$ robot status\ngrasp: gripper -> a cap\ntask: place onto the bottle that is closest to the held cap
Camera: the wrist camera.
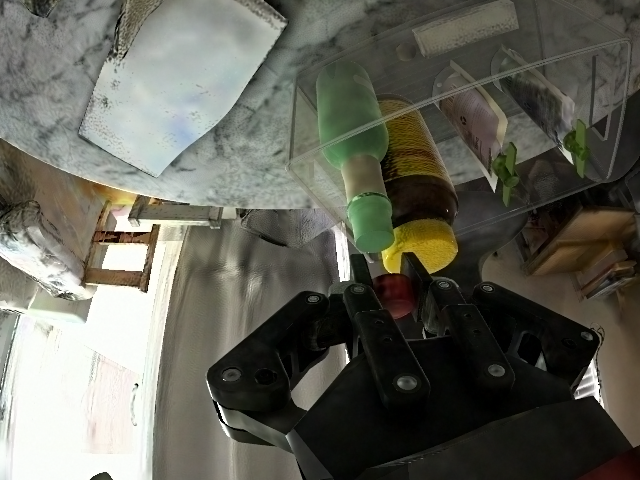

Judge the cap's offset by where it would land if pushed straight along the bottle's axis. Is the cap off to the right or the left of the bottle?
It's off to the right.

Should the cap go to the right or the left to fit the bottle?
It should go to the left.

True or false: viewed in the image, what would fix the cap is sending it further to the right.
False

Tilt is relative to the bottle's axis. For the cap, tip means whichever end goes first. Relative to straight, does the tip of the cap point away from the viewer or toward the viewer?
away

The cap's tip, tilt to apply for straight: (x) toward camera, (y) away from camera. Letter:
x
